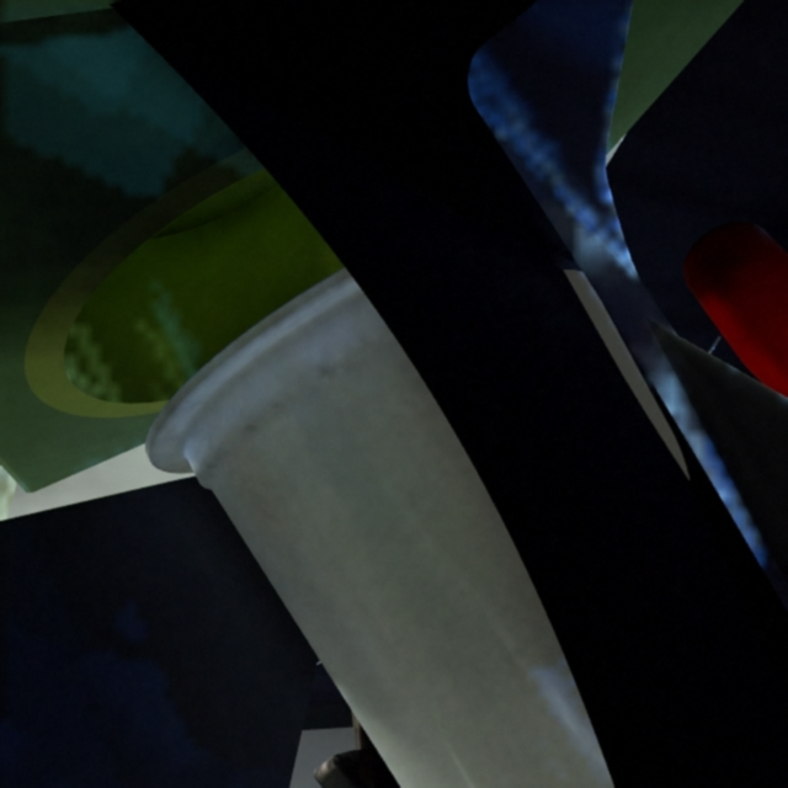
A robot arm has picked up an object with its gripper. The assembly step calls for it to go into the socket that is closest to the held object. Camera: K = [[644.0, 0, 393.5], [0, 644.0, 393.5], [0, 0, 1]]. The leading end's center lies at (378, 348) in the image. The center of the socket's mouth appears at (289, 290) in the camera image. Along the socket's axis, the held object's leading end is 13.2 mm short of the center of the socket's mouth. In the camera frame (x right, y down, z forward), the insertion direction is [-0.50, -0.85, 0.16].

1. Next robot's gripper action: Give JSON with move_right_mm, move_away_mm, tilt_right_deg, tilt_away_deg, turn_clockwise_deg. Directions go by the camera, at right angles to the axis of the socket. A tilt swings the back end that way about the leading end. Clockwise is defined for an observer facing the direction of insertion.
{"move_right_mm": -5.3, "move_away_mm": 6.4, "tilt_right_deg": 0, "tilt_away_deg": 0, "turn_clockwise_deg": 0}
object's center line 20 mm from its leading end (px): (475, 514)
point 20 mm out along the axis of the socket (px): (373, 434)
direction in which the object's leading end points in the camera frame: [-0.49, -0.85, 0.16]
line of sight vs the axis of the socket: 68°
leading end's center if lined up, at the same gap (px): (343, 383)
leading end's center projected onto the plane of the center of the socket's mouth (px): (319, 248)
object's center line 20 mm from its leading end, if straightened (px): (476, 513)
